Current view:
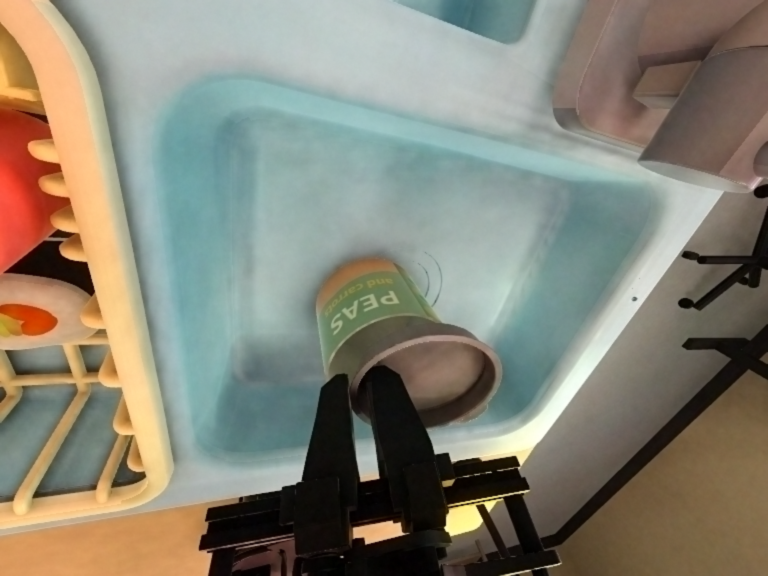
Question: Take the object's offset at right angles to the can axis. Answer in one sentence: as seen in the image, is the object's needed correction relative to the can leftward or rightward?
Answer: Its needed correction is leftward.
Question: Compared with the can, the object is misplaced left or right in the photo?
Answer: Right
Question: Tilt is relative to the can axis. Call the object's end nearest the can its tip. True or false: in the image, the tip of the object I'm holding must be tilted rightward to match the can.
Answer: False
